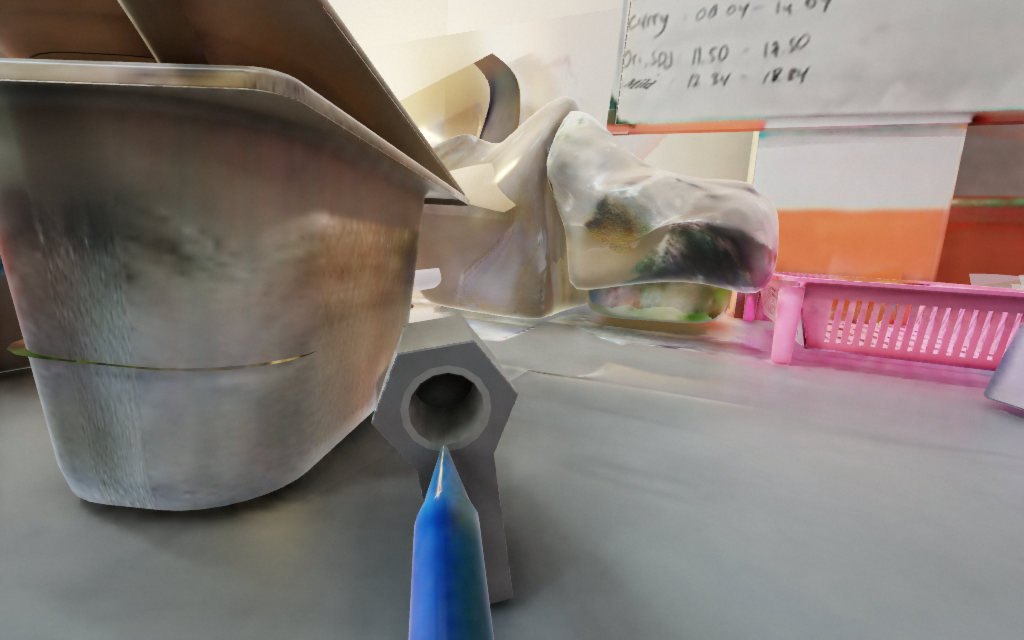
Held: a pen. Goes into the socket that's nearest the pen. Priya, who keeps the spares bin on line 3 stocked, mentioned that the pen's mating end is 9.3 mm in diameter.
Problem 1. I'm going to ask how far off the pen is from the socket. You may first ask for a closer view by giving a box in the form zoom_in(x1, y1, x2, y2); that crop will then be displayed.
zoom_in(260, 300, 580, 620)
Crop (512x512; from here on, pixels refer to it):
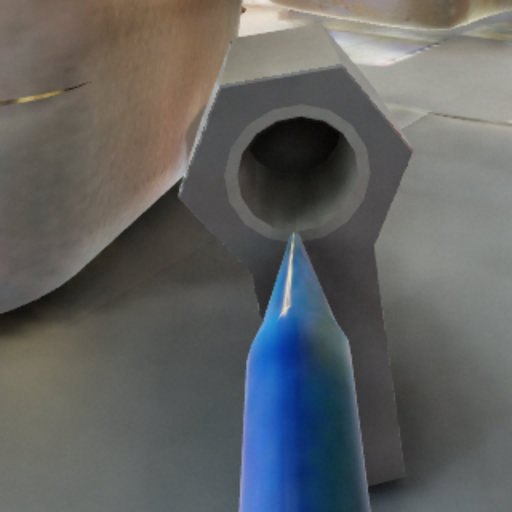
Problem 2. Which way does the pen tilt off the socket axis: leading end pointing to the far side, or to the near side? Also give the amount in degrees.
11° to the near side
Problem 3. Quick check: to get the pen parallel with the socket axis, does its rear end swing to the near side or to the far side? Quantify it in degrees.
11° to the near side
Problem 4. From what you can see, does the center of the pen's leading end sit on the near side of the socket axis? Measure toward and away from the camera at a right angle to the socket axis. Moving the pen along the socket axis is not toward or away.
No
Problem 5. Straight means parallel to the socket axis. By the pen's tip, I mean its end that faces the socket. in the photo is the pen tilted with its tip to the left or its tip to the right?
right
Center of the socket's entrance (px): (298, 174)
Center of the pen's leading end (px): (294, 237)
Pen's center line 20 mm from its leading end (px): (301, 375)
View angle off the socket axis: 21°
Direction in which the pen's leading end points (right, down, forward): [-0.17, -0.35, 0.92]
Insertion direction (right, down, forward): [-0.19, -0.16, 0.97]
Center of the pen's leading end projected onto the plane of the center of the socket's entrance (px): (294, 232)
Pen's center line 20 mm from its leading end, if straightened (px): (303, 337)
